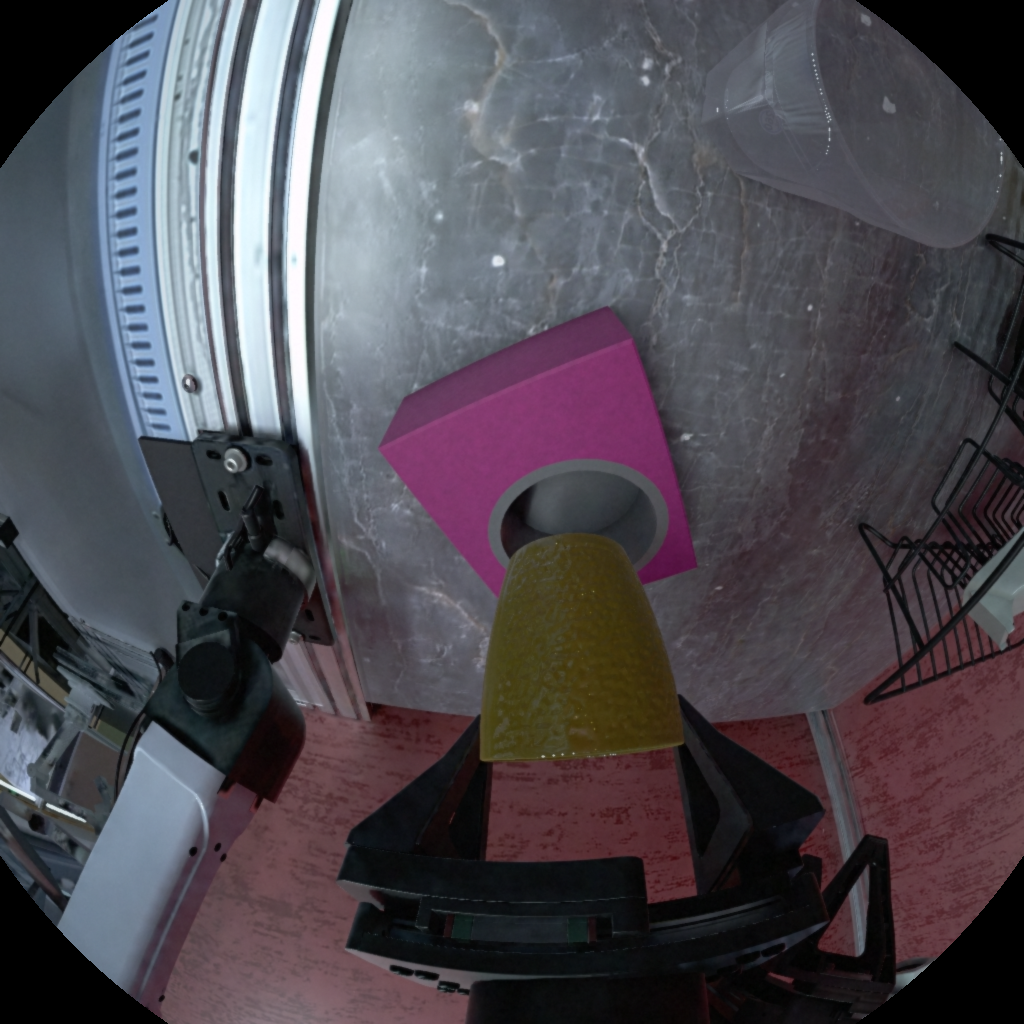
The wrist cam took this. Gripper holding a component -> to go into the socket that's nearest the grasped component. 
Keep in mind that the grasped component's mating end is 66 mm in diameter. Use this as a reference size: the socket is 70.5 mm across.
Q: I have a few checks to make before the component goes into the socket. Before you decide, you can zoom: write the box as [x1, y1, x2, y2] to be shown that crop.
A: [400, 380, 820, 800]
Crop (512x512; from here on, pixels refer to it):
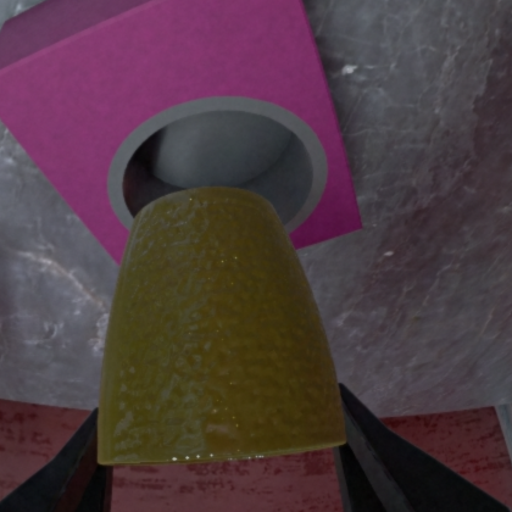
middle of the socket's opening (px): (219, 189)
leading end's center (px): (204, 222)
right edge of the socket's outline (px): (313, 177)
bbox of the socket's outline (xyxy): [122, 110, 313, 249]
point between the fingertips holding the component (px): (220, 416)
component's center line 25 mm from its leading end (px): (210, 290)
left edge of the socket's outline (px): (124, 200)
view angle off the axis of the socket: 45°
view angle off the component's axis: 63°
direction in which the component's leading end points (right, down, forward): [-0.02, -0.82, 0.57]
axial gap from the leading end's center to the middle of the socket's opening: 15 mm
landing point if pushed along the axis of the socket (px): (201, 192)
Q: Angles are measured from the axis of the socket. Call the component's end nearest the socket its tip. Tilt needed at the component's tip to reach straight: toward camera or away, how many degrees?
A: Away, 15°
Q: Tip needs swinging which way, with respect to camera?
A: Away from the camera.
